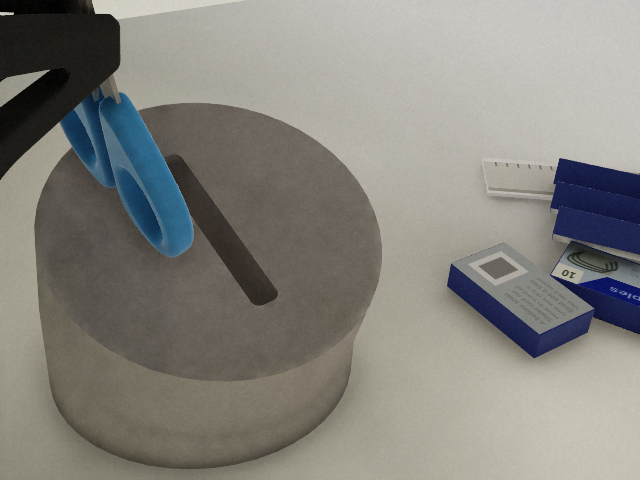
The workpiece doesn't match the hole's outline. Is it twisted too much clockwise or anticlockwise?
anticlockwise

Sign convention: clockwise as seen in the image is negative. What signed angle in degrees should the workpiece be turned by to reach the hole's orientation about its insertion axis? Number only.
-6

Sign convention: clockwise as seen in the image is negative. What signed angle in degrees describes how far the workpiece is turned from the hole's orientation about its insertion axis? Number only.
6

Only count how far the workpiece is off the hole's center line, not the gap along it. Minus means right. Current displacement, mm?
26 mm

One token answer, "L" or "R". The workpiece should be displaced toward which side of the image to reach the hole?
R

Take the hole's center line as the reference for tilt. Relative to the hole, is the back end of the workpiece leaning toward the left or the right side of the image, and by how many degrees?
Toward the left side, 10 degrees

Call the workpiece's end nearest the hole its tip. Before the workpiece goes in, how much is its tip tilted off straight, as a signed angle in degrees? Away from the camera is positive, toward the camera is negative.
+7°

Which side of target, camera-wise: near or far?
Near.

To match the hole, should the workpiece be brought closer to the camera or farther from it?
Farther
